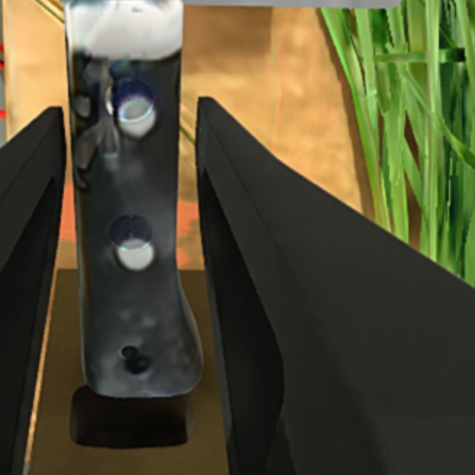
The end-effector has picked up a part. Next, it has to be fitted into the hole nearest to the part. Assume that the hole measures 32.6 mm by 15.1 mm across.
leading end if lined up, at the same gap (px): (133, 392)
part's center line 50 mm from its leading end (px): (153, 222)

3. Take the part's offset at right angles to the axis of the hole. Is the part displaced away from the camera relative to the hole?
Yes
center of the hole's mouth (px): (131, 414)

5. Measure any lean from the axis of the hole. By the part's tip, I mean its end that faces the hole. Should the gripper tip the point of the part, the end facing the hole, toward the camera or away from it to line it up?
Away from it

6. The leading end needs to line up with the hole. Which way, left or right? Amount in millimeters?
left, 0.1 mm
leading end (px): (134, 383)

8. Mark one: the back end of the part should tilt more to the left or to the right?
left
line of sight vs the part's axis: 37.2°
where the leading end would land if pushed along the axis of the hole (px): (132, 406)
